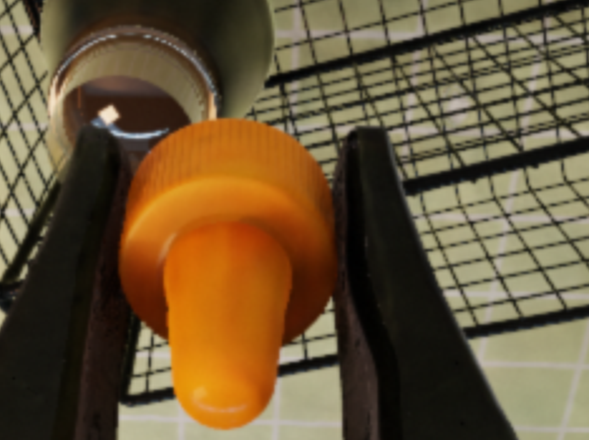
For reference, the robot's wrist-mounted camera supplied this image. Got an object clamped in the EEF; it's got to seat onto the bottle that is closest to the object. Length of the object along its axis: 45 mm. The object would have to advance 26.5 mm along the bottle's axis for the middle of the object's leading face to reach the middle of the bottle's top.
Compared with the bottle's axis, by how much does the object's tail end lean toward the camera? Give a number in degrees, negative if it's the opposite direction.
-1
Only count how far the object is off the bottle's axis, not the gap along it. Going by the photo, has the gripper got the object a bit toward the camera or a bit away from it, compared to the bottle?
A bit away from the camera, 1.5 mm.
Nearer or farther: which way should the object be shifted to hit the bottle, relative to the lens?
Nearer
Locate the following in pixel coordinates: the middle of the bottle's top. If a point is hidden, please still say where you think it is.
(131, 118)
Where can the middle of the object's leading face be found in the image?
(229, 210)
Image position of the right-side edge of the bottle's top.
(202, 131)
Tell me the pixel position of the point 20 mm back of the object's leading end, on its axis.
(227, 282)
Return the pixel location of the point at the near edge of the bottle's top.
(141, 49)
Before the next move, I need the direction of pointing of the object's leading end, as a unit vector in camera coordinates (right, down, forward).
[0.03, -0.48, 0.88]
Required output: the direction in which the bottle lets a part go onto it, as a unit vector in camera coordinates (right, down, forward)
[0.03, -0.46, 0.89]
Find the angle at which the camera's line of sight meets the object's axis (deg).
28°
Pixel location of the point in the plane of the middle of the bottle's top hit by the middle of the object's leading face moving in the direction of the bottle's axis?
(231, 144)
